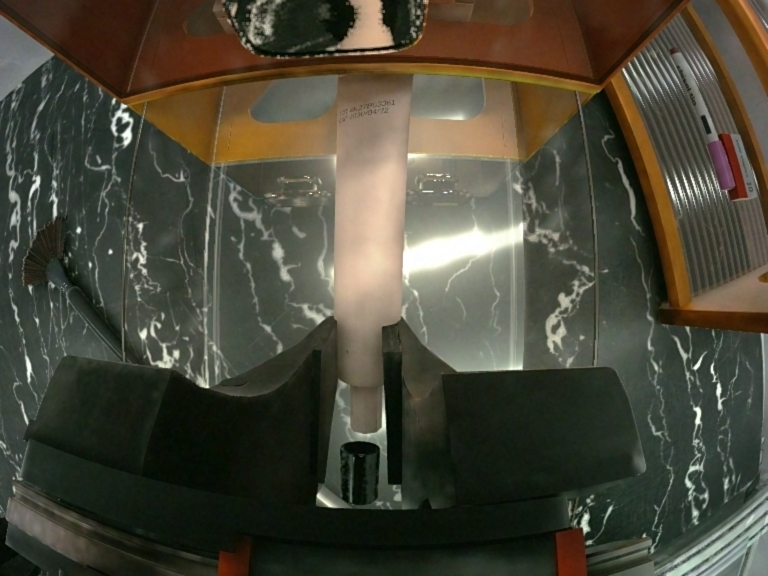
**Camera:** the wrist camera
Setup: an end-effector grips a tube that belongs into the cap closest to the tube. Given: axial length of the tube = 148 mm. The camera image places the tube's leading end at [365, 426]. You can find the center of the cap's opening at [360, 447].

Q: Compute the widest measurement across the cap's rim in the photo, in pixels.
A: 34 px
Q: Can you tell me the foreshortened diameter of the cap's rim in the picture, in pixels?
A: 12 px
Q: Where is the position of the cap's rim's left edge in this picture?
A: [343, 447]
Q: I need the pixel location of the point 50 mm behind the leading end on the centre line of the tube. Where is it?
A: [367, 310]
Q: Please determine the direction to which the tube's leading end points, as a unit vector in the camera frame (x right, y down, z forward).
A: [-0.02, 0.99, 0.11]
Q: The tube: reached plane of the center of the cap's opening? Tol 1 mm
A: no
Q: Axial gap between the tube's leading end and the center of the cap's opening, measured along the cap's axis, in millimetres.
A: 10.6 mm
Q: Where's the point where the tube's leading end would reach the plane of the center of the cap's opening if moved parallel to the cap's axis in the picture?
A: [365, 449]
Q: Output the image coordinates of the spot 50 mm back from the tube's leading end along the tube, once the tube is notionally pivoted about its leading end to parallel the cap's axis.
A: [369, 308]
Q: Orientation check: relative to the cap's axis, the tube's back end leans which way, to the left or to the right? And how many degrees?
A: left, 1 degree
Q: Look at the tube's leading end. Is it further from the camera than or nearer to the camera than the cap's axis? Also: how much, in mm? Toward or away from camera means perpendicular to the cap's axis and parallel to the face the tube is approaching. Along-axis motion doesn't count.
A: nearer, 2.0 mm
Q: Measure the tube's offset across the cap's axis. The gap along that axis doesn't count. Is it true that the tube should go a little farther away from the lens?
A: Yes
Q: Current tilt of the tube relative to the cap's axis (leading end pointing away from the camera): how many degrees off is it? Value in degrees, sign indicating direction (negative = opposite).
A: +9
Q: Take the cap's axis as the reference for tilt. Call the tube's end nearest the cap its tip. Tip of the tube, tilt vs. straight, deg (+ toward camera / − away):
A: -9°
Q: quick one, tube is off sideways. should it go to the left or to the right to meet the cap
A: to the left
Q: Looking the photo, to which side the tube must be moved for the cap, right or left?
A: Left
